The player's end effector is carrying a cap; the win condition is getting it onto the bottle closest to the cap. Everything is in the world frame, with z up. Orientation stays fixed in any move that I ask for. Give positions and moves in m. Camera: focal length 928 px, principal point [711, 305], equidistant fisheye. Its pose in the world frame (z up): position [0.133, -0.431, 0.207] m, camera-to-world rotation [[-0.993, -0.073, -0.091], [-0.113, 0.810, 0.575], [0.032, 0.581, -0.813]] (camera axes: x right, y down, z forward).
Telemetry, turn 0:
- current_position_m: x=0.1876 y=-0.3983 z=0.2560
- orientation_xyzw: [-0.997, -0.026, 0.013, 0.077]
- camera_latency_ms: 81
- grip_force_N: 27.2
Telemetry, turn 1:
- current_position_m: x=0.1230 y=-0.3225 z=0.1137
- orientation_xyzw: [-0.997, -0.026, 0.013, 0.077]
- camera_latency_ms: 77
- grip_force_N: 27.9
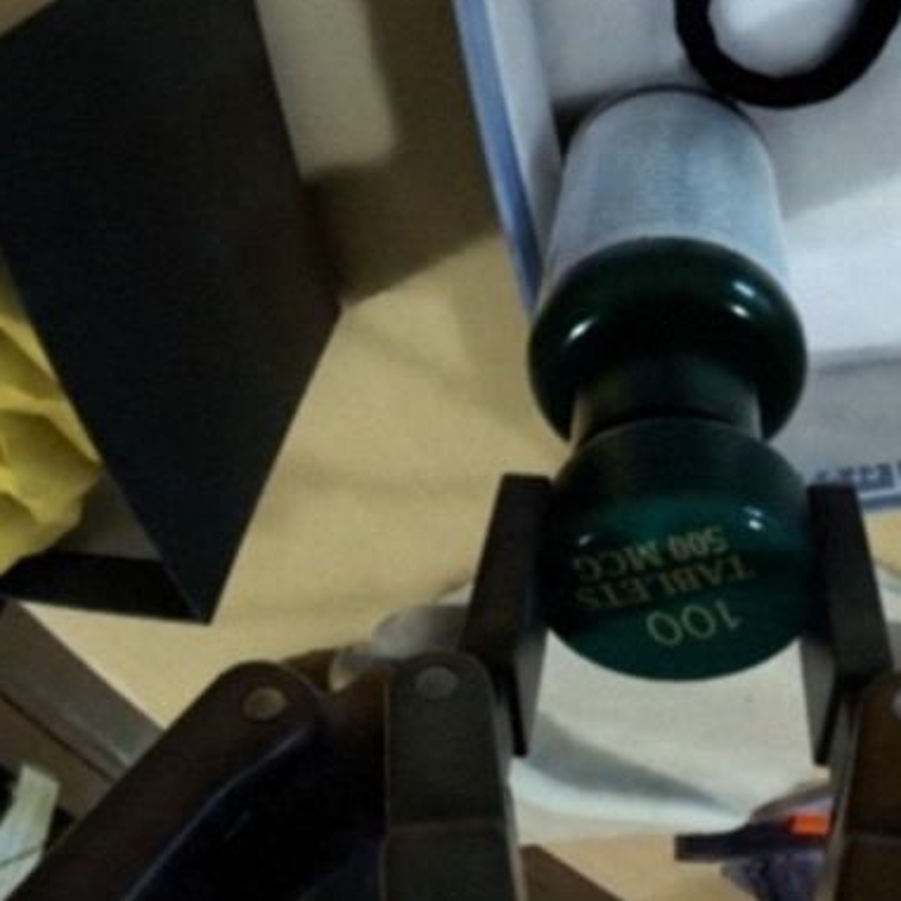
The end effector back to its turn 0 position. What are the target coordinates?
x=0.1876 y=-0.3983 z=0.2560
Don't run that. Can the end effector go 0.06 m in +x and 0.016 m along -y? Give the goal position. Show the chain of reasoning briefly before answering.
Now at x=0.1230 y=-0.3225 z=0.1137
Move by x=0.0600 y=-0.0160 z=0.0000
x: 0.1230 + 0.0600 = 0.1830
y: -0.3225 - 0.0160 = -0.3385
z: 0.1137 + 0.0000 = 0.1137
Answer: x=0.1830 y=-0.3385 z=0.1137
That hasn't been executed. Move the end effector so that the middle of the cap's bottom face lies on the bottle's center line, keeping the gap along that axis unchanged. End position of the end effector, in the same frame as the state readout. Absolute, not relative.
x=0.1247 y=-0.3220 z=0.1137
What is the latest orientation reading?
[-0.997, -0.026, 0.013, 0.077]
